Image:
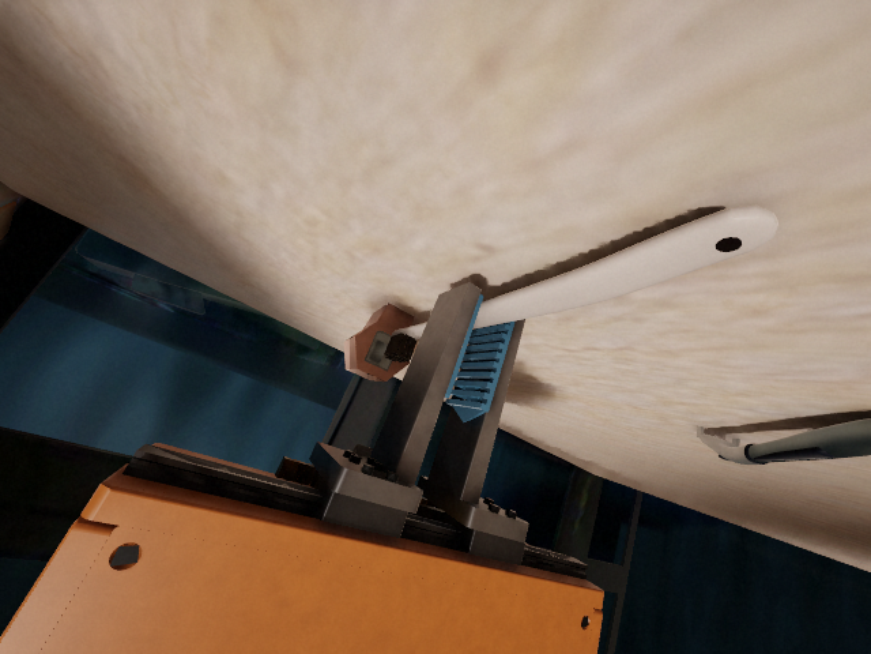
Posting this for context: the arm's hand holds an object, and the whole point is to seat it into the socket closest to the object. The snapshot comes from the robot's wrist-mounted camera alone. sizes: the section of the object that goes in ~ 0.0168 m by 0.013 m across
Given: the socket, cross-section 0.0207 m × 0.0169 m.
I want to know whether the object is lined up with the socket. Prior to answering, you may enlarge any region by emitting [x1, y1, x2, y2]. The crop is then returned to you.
[320, 280, 460, 420]
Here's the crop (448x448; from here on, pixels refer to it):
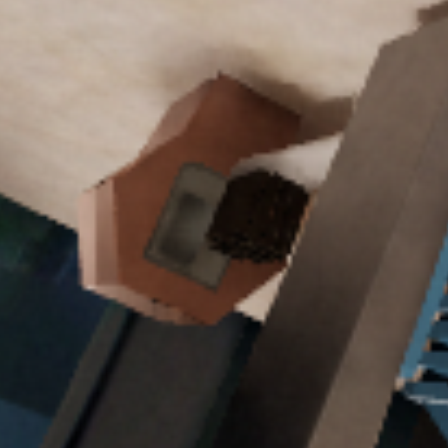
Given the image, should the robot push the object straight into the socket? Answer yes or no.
No. Swing the object's tail end 7° to the near side, pivoting on its leading end. Shift the object 1.5 mm to the near side. Then guide it straight in.
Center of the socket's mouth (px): [202, 224]
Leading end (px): [236, 216]
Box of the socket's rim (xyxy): [145, 162, 256, 286]
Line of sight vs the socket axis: 15°
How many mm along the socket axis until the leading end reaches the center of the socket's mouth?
Can't tell exactly from this far: probably 11 to 34 mm. A closer look would settle it.
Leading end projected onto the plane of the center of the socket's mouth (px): [209, 222]
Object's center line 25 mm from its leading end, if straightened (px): [279, 207]
